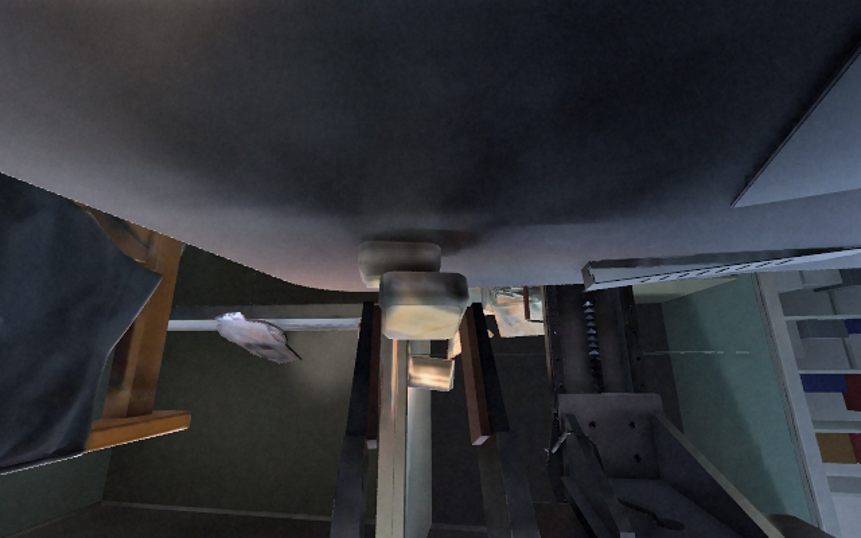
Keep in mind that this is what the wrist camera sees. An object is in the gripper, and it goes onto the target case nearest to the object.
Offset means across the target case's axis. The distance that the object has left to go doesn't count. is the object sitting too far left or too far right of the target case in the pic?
too far right

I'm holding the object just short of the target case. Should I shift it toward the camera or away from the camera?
I should shift it away from the camera.

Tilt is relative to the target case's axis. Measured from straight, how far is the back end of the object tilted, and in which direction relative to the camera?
22°, toward the camera

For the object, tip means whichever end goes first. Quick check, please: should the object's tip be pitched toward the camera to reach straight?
Yes

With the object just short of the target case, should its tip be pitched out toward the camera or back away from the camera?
Out toward the camera
